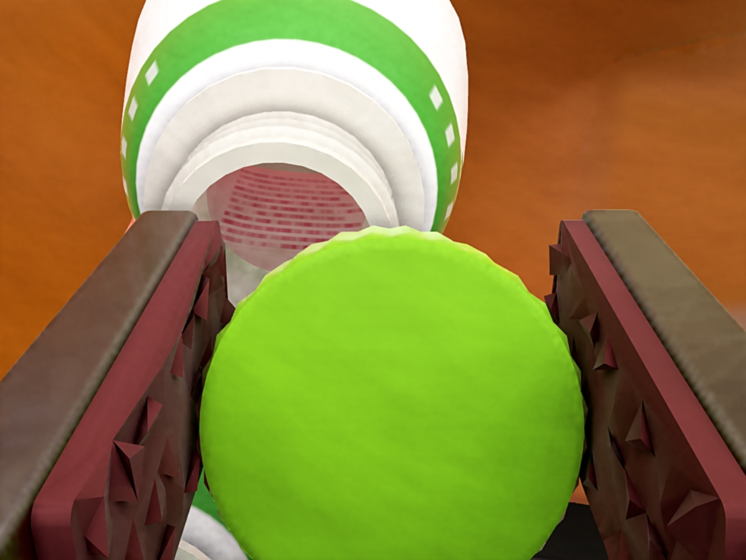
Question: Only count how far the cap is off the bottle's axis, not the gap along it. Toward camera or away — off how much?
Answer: 8.6 mm away from the camera.
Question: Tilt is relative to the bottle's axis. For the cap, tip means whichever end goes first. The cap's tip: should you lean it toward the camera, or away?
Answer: toward
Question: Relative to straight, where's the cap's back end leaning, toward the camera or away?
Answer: It's leaning toward the camera.
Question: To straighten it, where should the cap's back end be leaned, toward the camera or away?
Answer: It should be leaned away from the camera.
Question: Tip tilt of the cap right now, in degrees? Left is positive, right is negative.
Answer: -3°
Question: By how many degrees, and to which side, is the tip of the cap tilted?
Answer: 3° to the right
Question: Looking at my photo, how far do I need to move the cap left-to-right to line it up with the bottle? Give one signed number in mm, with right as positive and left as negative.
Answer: -11.2 mm
